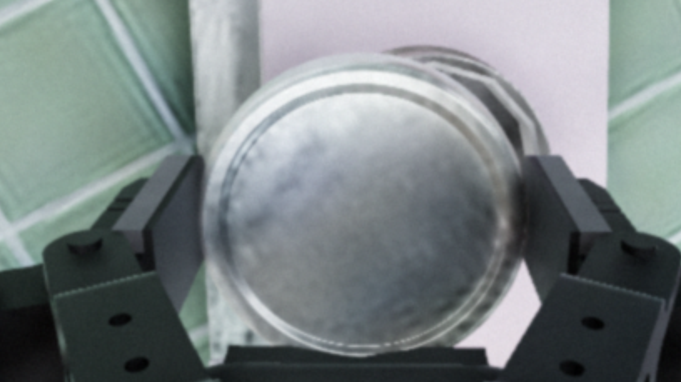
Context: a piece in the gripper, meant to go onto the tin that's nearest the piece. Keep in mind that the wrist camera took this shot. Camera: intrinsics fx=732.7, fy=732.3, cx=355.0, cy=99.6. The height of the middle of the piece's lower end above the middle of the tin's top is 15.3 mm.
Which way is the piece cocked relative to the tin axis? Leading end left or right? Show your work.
Leading end at [363, 208]
10 mm back along its center line: [362, 227]
If it were straight, that would be at [374, 224]
The difference has a component of 11.5 px left
At about 4.94 px/mm, that's 11.5 / 4.94 = 2.3 mm
Its rear end leans asin(2.3 / 10) = 13° that way, so its leading end points right
Answer: right
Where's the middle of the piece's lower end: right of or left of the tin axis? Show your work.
Leading end at [363, 208], tin at [428, 188]
Gap along the axis ≈ 15.3 mm
Pushed straight on, it lands at [348, 188]
Its miss has a component of 80.1 px left
Scale that way ≈ 4.15 px/mm
Offset = 80.1 / 4.15 = 19.3 mm
Answer: left
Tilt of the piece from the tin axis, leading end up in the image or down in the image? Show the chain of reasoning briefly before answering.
Leading end at [363, 208]
10 mm back along its center line: [362, 227]
If it were straight, that would be at [374, 224]
The difference has a component of 2.8 px down in the image
At about 4.84 px/mm, that's 2.8 / 4.84 = 0.6 mm
Its rear end leans asin(0.6 / 10) = 3° that way, so its leading end points up in the image
Answer: up
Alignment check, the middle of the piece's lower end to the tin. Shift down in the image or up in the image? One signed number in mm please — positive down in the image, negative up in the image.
+1.3
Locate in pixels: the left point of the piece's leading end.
[205, 205]
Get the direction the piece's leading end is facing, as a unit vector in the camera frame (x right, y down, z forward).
[0.02, -0.23, 0.97]
